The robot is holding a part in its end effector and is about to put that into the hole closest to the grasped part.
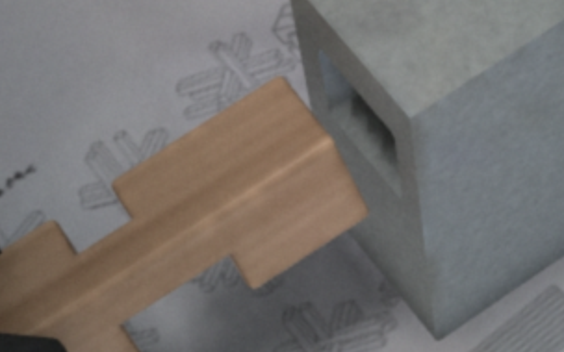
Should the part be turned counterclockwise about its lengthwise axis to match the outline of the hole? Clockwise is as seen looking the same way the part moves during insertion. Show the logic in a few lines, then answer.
Across its leading end, its midline runs from (300, 109) to (354, 178)
Matched to the hole, that would run from (295, 100) to (358, 187)
So it's rolled about 16° counterclockwise
Final answer: No
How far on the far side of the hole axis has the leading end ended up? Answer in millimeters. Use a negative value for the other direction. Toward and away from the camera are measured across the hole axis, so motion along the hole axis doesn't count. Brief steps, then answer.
Leading end at (326, 143), hole at (360, 124)
Gap along the axis ≈ 6.5 mm
Pushed straight in, it lands at (361, 121)
Its miss has a component of 2.6 px to the near side
Scale that way ≈ 1.57 px/mm
Offset = 2.6 / 1.57 = 1.7 mm
Final answer: -1.7
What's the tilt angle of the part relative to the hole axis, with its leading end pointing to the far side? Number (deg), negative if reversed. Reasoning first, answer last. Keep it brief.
If it were straight, the part would be seen about 77° from end-on
It's seen about 85° from end-on
Its rear end leans 85 - 77 = 8° to the far side, so its leading end points to the near side
Final answer: -8
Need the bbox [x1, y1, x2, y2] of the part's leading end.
[280, 70, 373, 216]
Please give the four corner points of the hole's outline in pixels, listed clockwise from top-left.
(317, 44), (394, 135), (403, 201), (329, 113)
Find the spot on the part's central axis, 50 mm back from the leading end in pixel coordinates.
(44, 323)
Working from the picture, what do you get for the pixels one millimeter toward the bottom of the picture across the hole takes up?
6.5
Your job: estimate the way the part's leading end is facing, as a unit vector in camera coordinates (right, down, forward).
[0.83, -0.53, 0.14]
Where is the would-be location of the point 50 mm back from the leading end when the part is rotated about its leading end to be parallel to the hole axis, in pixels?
(44, 323)
